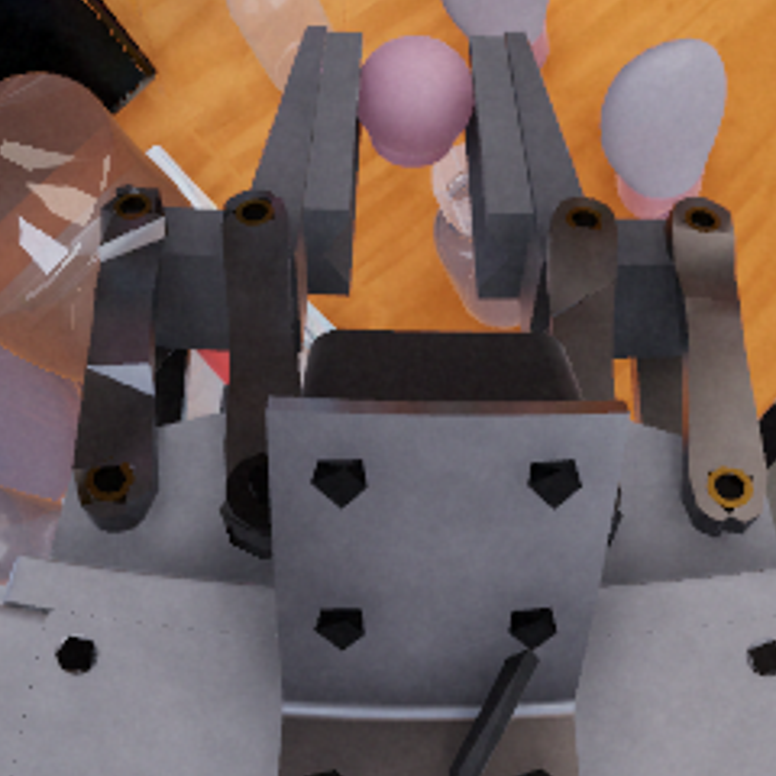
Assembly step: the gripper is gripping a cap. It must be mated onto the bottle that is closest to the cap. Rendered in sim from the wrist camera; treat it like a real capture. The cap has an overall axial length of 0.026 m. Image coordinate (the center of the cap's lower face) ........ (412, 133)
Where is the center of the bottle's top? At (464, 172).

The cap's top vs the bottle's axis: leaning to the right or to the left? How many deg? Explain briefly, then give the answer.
Leading end at (412, 133)
20 mm back along its center line: (416, 73)
If it were straight, that would be at (391, 85)
The difference has a component of 27.2 px to the right
At about 4.89 px/mm, that's 27.2 / 4.89 = 5.6 mm
Its top leans asin(5.6 / 20) = 16° that way, so its leading end points to the left
=> right, 16°
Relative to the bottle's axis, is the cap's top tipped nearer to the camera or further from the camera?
further
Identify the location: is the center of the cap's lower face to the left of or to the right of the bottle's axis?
left
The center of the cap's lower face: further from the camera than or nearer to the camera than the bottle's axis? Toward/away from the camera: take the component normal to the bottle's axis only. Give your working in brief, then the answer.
Leading end at (412, 133), bottle at (464, 172)
Gap along the axis ≈ 35.9 mm
Pushed straight on, it lands at (441, 200)
Its miss has a component of 17.4 px nearer to the camera
Scale that way ≈ 3.42 px/mm
Offset = 17.4 / 3.42 = 5.1 mm
=> nearer
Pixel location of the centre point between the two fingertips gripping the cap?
(414, 78)
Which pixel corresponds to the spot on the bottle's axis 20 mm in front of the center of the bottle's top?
(451, 135)
